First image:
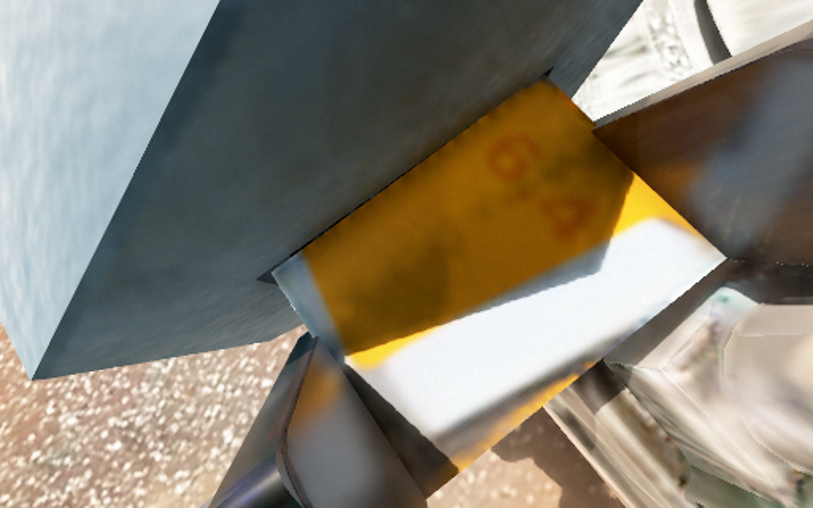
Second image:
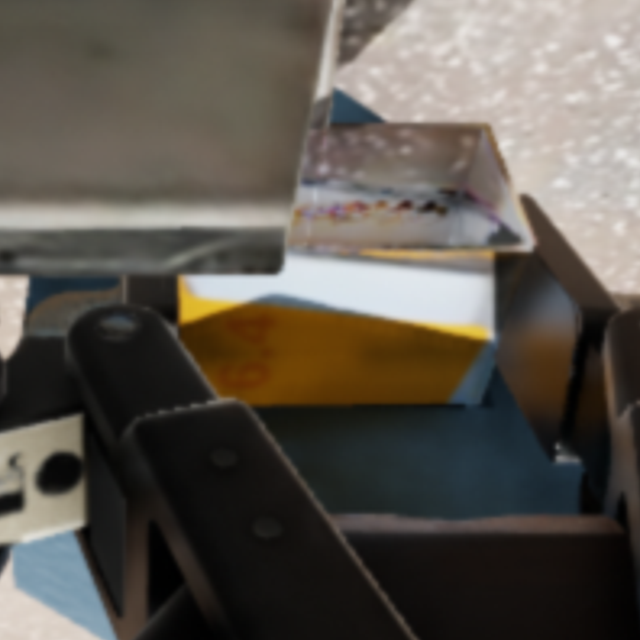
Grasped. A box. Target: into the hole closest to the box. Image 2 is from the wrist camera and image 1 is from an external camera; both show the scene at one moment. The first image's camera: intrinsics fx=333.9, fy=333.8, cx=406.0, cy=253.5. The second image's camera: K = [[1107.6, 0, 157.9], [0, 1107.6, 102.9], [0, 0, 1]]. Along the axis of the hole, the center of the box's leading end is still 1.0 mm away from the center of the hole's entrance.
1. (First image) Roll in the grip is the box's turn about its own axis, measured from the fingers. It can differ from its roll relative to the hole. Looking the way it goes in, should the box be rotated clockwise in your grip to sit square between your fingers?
Yes

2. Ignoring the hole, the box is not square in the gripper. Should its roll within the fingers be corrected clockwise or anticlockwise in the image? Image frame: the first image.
Clockwise

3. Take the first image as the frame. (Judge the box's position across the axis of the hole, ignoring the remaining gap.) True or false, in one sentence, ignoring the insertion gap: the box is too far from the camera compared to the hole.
False, it is not too far from the camera.

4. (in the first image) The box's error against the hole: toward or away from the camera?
Toward

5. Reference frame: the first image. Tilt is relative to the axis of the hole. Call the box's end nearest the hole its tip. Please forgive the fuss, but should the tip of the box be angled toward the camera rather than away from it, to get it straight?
Yes

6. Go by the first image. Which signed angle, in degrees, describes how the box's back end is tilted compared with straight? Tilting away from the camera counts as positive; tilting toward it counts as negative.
-3°

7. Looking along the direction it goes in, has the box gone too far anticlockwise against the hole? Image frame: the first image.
Yes
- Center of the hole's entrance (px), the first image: (412, 202)
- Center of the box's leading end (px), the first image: (416, 201)
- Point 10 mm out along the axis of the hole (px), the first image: (445, 243)
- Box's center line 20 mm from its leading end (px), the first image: (487, 290)
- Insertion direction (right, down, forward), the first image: [-0.60, -0.78, 0.16]
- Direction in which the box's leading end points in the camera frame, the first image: [-0.59, -0.77, 0.22]
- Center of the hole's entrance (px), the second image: (306, 328)
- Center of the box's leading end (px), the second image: (309, 336)
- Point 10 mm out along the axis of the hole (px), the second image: (313, 285)
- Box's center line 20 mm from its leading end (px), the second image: (326, 252)
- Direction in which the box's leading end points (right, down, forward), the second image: [-0.04, 0.76, 0.65]
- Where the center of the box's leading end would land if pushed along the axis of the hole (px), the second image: (308, 340)
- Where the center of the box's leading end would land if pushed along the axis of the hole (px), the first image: (412, 197)
